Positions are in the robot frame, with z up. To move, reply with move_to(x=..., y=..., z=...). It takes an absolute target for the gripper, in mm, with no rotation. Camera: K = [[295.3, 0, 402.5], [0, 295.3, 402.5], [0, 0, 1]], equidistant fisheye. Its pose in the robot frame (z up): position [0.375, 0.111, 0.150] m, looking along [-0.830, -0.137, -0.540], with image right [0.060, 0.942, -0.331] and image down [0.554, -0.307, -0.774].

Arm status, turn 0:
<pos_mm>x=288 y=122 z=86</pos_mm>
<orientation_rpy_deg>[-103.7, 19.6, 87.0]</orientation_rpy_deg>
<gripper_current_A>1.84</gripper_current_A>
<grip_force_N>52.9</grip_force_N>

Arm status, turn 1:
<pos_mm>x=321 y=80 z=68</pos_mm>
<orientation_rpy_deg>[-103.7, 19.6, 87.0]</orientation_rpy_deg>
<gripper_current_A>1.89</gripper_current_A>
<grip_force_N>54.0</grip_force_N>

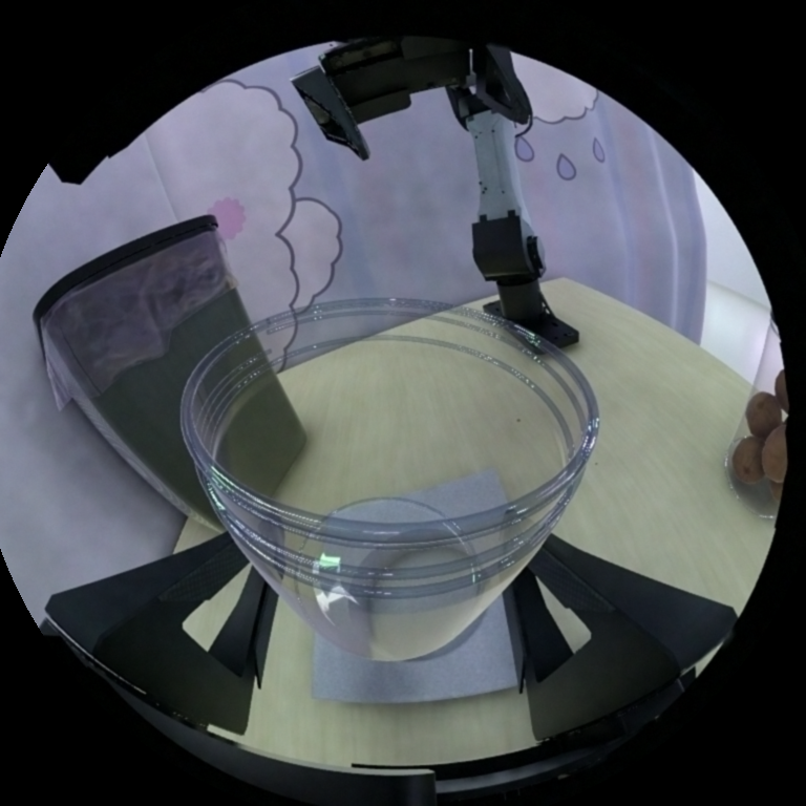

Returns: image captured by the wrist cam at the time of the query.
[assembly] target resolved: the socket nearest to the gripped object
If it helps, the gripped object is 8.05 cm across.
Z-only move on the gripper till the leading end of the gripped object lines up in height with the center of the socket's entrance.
move_to(x=321, y=80, z=25)
